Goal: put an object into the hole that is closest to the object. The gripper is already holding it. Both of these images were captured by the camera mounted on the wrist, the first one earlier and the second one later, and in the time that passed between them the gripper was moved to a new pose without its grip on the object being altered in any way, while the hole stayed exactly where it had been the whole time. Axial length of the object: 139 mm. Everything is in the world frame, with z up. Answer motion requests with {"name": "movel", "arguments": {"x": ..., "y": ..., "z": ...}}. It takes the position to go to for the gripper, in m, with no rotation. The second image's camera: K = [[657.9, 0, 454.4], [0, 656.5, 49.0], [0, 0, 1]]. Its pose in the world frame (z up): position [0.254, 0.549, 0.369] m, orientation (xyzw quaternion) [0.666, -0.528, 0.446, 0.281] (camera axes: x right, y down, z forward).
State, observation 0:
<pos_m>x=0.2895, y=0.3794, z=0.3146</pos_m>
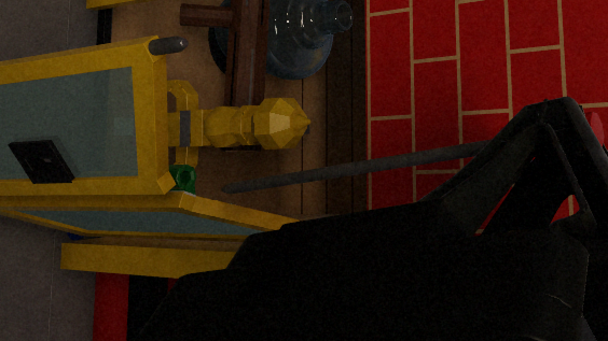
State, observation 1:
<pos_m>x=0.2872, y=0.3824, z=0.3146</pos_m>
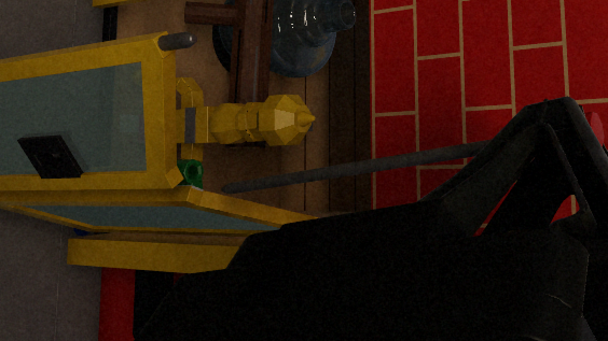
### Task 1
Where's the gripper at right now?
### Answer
x=0.2872, y=0.3824, z=0.3146
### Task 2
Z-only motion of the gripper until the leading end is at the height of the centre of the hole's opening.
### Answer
{"name": "movel", "arguments": {"x": 0.2872, "y": 0.3824, "z": 0.2989}}
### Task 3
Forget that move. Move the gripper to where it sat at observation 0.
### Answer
{"name": "movel", "arguments": {"x": 0.2895, "y": 0.3794, "z": 0.3146}}
